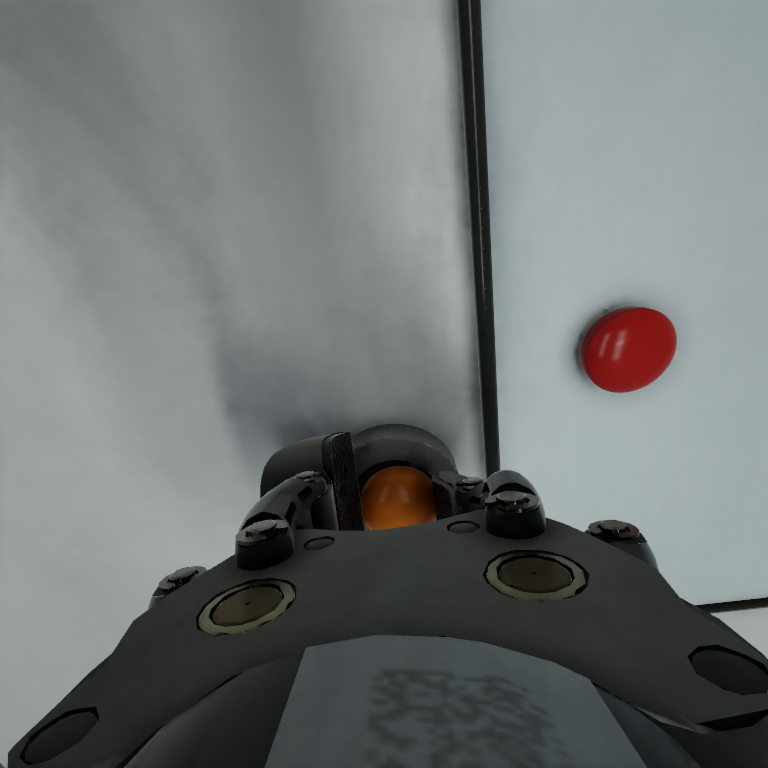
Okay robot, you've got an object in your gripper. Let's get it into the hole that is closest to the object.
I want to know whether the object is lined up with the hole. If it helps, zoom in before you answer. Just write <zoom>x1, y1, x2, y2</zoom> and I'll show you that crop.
<zoom>300, 410, 470, 580</zoom>
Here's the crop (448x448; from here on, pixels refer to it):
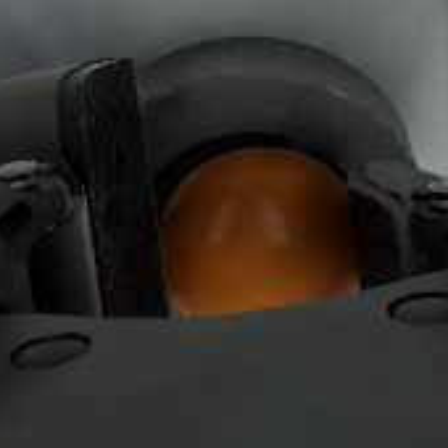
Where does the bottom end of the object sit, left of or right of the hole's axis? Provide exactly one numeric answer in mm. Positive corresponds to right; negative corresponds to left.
1.6
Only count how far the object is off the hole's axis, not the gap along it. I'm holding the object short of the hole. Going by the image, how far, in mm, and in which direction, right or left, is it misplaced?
1.6 mm, right
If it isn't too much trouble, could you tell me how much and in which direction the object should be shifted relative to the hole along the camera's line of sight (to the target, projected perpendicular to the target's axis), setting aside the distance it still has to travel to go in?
1.6 mm away from the camera
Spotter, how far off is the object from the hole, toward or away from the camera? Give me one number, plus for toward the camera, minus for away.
+1.6 mm
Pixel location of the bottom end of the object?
(260, 228)
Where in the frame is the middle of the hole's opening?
(249, 226)
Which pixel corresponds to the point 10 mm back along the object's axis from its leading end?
(264, 275)
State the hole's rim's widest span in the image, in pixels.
226 px
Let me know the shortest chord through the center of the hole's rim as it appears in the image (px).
180 px
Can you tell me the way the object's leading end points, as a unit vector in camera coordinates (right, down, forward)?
[-0.02, -0.39, 0.92]
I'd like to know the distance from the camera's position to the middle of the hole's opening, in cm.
16.4 cm
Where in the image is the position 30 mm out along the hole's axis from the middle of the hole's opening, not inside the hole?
(259, 386)
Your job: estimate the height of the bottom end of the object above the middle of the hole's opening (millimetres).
2.5 mm
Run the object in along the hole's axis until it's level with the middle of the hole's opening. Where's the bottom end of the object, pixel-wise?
(259, 217)
